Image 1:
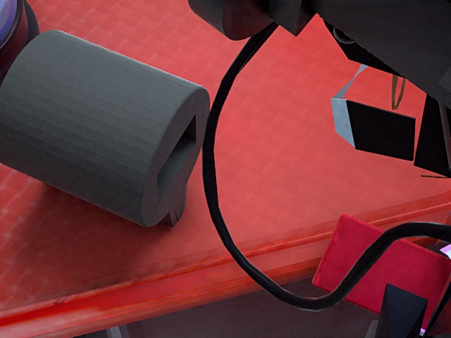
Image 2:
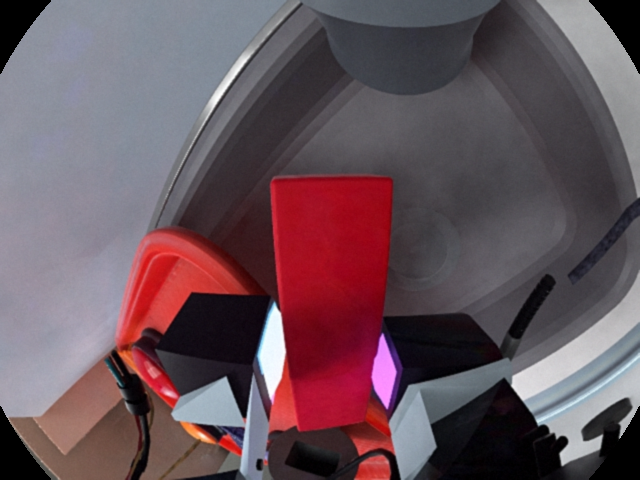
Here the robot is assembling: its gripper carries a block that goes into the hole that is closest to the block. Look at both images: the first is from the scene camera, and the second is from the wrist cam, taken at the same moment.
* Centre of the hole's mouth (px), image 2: (313, 459)
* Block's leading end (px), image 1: (326, 248)

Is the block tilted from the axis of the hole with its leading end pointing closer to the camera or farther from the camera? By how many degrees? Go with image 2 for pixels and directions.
6° closer

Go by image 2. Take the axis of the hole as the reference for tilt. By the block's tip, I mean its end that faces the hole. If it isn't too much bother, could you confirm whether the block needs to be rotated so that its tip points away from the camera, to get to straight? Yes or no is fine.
Yes
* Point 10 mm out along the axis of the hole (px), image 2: (312, 455)
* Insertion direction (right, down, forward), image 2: [0.01, 0.91, 0.41]
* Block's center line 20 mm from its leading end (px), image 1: (384, 274)

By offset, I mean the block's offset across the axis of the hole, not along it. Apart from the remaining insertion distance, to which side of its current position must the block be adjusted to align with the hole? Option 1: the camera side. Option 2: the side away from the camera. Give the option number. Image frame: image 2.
1

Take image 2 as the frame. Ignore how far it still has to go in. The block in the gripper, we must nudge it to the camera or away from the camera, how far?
To the camera, 3.9 mm.

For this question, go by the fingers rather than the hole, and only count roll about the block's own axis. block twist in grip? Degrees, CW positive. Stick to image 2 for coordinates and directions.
-9°

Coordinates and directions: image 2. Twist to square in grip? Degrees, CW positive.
+9°
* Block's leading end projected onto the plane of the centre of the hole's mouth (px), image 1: (169, 182)
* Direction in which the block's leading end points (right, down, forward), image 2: [0.02, 0.95, 0.30]
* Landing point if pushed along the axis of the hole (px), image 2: (327, 453)
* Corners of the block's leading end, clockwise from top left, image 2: (294, 402), (355, 394), (365, 421), (298, 432)

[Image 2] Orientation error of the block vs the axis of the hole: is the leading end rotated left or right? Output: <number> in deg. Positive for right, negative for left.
0
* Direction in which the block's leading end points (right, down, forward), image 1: [-0.91, -0.39, 0.11]

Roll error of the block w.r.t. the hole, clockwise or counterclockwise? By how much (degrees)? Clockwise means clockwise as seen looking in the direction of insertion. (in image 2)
28° counterclockwise

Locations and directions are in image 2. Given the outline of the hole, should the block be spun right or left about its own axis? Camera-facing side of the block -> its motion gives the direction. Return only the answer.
Left
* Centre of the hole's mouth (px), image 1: (177, 158)
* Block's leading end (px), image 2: (328, 413)
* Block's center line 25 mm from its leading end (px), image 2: (329, 372)
